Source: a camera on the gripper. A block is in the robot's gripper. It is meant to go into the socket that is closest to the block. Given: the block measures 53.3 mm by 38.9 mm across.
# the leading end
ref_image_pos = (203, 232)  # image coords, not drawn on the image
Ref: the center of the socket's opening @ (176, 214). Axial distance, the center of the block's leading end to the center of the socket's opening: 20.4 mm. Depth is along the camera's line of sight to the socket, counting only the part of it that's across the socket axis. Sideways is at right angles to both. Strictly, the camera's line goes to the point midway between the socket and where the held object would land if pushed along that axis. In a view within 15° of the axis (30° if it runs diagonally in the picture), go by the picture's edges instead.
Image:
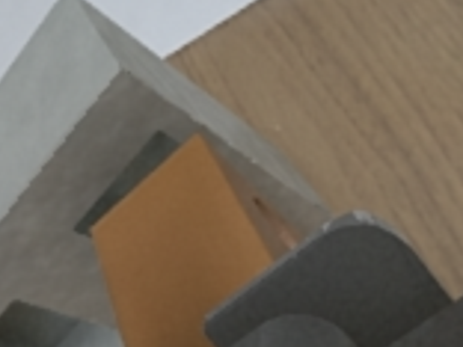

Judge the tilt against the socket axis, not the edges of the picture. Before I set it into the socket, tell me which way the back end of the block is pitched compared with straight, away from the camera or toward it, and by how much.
Toward the camera by 8.4°
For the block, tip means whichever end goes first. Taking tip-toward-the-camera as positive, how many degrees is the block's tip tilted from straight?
-8.4 degrees
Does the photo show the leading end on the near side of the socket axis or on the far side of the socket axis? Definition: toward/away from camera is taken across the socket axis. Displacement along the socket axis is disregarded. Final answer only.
near side
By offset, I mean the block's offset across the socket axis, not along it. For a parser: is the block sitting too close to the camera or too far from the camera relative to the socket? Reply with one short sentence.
It is too close to the camera.
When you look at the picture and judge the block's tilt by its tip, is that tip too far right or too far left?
The tip is too far right.
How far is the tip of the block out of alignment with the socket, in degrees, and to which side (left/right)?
3.8 degrees, right
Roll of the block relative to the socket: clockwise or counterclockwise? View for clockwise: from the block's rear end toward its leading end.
clockwise
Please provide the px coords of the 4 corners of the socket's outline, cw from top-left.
(157, 128), (268, 200), (190, 280), (71, 230)
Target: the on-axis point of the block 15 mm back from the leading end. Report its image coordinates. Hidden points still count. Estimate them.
(219, 265)
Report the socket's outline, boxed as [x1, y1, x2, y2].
[71, 128, 268, 280]
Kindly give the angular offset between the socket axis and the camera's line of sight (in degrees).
46.4
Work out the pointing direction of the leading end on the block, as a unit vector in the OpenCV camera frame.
[-0.30, -0.66, 0.69]
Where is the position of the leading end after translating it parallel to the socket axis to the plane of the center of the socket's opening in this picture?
(176, 189)
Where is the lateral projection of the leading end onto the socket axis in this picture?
(202, 257)
